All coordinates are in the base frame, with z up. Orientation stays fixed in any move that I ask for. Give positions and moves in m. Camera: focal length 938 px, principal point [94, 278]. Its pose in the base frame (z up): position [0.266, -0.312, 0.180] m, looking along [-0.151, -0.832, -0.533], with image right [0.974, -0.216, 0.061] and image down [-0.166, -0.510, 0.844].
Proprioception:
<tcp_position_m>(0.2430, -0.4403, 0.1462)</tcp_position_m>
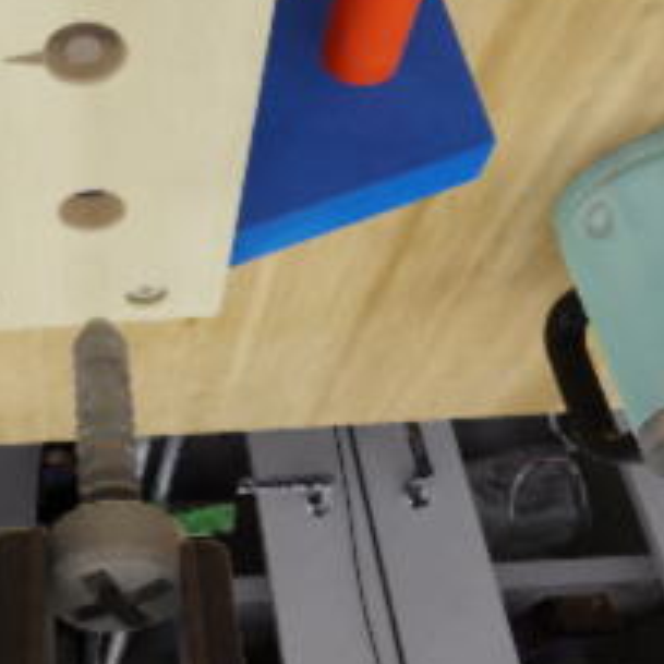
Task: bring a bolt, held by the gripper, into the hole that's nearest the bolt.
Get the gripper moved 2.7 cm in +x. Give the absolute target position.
(0.2700, -0.4403, 0.1462)
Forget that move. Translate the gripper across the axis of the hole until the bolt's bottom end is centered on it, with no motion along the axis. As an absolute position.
(0.2426, -0.4448, 0.1462)
